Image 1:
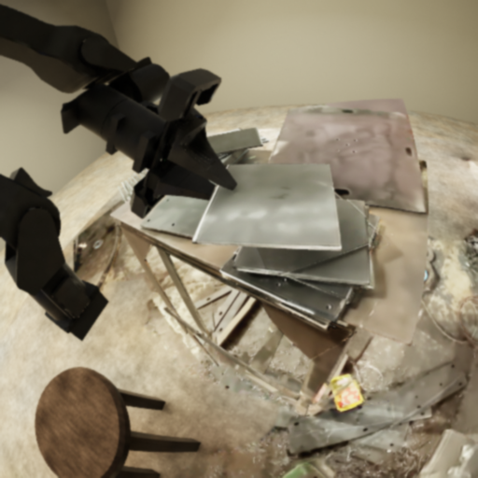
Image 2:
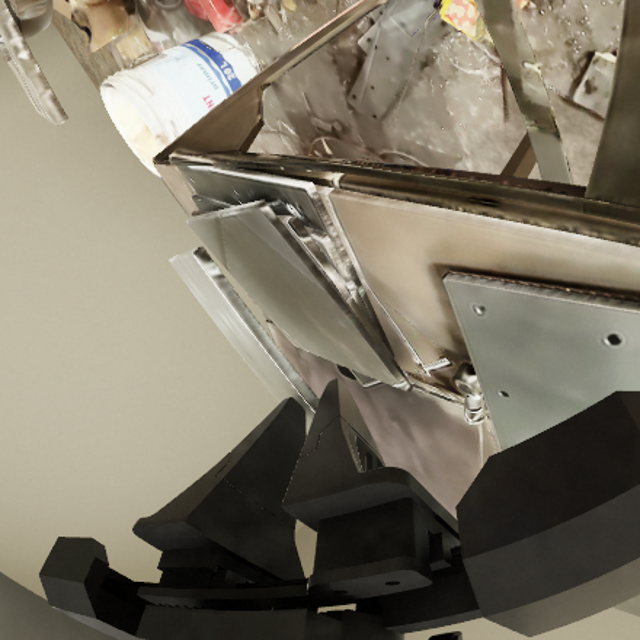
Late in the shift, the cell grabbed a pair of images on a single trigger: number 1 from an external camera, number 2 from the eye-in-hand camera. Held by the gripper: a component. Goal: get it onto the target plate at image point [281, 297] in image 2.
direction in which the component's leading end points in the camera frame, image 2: [0.76, -0.57, 0.32]
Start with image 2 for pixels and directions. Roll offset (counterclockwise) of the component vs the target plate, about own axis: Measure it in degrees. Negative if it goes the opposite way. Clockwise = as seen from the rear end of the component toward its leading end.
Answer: +7
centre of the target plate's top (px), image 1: (308, 229)
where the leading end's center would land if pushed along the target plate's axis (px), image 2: (311, 303)
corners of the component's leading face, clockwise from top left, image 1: (225, 167), (329, 167), (341, 251), (192, 244)
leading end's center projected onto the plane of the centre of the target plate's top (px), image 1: (275, 227)
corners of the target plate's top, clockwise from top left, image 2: (184, 220), (258, 203), (407, 392), (292, 346)
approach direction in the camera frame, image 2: [0.67, -0.64, 0.37]
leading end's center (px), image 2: (262, 356)
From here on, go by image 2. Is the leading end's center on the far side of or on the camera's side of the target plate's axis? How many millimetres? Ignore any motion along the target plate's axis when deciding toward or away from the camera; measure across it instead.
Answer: camera's side, 32.4 mm
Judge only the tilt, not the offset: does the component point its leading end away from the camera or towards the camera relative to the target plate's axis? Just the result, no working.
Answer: towards
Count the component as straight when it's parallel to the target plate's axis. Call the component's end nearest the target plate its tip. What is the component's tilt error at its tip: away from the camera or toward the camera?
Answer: The tip is off by 2° toward the camera.
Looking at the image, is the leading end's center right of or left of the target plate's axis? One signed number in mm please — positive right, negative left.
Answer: +14.2
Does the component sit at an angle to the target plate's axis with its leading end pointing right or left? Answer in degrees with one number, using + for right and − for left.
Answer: +7
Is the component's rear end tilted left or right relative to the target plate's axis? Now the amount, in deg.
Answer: left, 7 deg
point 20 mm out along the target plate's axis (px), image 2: (257, 322)
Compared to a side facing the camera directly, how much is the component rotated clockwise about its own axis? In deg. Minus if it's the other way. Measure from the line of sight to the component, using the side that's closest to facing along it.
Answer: +19
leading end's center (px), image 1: (271, 198)
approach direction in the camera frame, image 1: [0.20, 0.74, 0.64]
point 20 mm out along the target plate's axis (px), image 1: (308, 213)
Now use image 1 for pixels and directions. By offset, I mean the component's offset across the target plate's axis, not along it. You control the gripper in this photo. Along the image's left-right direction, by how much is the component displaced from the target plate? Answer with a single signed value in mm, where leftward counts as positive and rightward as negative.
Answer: +34.6 mm
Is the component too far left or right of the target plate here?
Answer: left
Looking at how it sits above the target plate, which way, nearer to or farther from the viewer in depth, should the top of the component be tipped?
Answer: Away from the viewer
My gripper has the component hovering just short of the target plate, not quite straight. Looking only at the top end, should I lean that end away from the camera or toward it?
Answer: Away from the camera.
